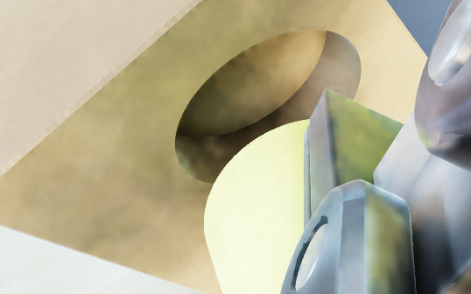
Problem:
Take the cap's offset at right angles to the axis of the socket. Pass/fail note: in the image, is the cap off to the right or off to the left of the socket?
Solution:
Off to the left
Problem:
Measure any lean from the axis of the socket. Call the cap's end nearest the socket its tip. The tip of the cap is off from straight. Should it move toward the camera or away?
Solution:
toward
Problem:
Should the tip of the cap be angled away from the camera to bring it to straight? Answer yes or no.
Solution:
no
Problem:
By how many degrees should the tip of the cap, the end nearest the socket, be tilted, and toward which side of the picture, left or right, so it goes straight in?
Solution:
3° to the left
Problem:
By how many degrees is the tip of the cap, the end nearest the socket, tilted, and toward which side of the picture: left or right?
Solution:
3° to the right
